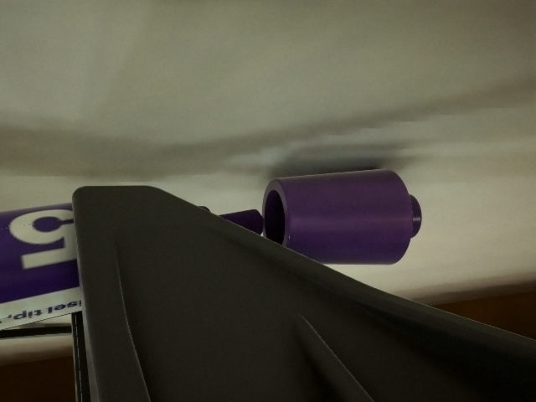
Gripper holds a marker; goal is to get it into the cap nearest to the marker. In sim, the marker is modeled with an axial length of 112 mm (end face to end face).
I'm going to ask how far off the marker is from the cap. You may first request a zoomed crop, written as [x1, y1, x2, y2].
[210, 130, 340, 260]
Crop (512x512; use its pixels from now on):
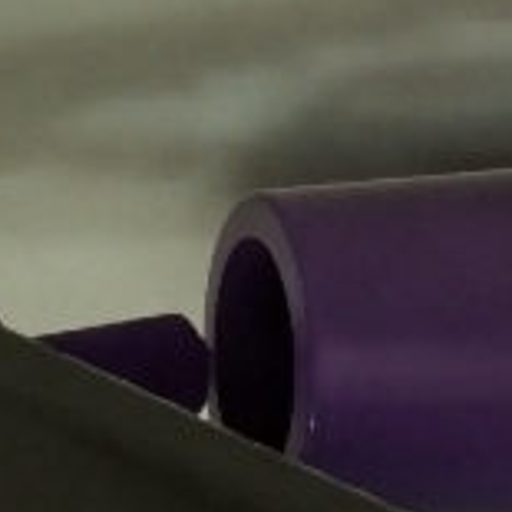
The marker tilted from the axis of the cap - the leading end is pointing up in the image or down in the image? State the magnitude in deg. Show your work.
Leading end at [217, 359]
10 mm back along its center line: [26, 394]
If it were straight, that would be at [7, 366]
The difference has a component of 28.2 px down in the image
At about 22.38 px/mm, that's 28.2 / 22.38 = 1.3 mm
Its tail end leans asin(1.3 / 10) = 7° that way, so its leading end points up in the image
Answer: 7° up
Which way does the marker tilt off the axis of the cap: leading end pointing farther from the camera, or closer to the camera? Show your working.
If it were straight, the marker would be seen about 72° from end-on
It's seen about 59° from end-on
Its tail end leans 72 - 59 = 13° closer to the camera, so its leading end points farther from the camera
Answer: farther
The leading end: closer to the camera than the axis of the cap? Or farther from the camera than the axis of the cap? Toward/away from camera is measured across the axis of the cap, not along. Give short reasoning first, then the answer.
Leading end at [217, 359], cap at [251, 359]
Gap along the axis ≈ 0.6 mm
Pushed straight in, it lands at [230, 358]
Its miss has a component of 21.3 px farther from the camera
Scale that way ≈ 7.01 px/mm
Offset = 21.3 / 7.01 = 3.0 mm
Answer: farther
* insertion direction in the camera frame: [0.95, -0.02, 0.32]
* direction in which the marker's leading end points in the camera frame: [0.84, -0.14, 0.52]
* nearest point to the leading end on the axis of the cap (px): [238, 360]
